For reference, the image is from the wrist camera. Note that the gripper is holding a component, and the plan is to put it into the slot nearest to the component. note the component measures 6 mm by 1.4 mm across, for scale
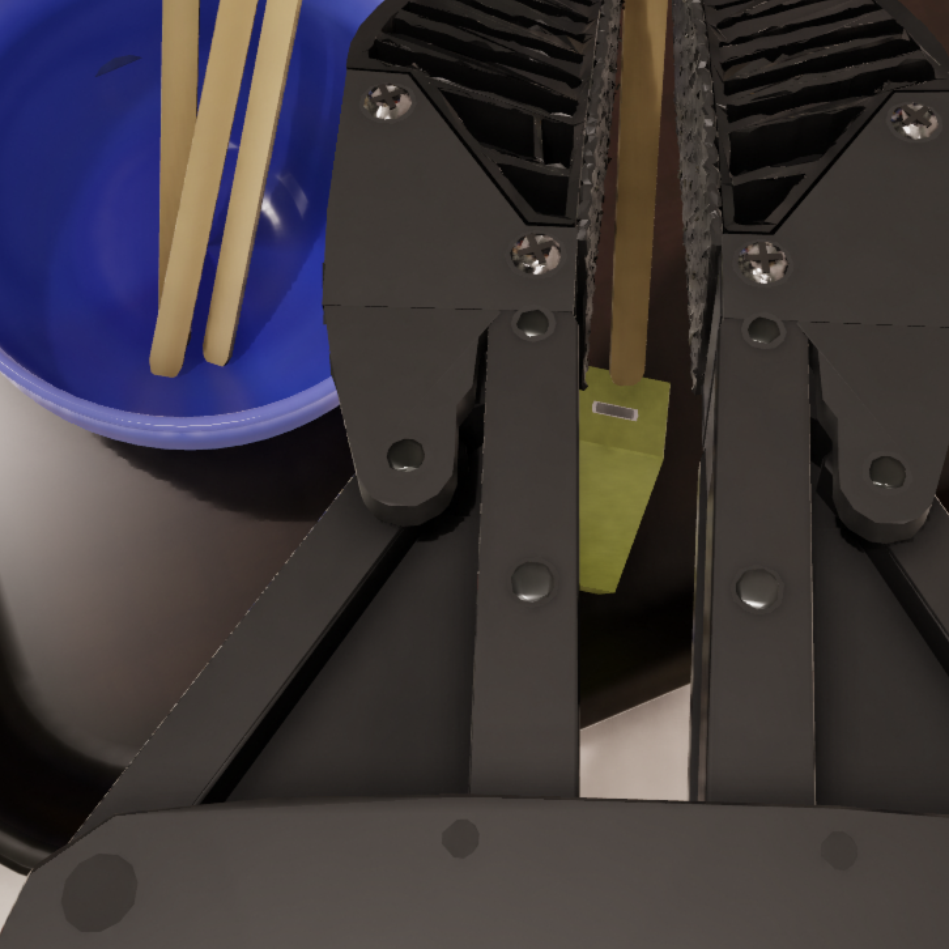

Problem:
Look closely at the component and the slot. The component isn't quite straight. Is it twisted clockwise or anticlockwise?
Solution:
anticlockwise

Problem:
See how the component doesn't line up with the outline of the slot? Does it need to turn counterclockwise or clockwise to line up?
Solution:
clockwise

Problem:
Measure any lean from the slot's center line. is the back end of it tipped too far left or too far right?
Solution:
left

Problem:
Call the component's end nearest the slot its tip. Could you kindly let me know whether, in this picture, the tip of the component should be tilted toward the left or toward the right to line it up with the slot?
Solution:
The tip should be tilted toward the left.
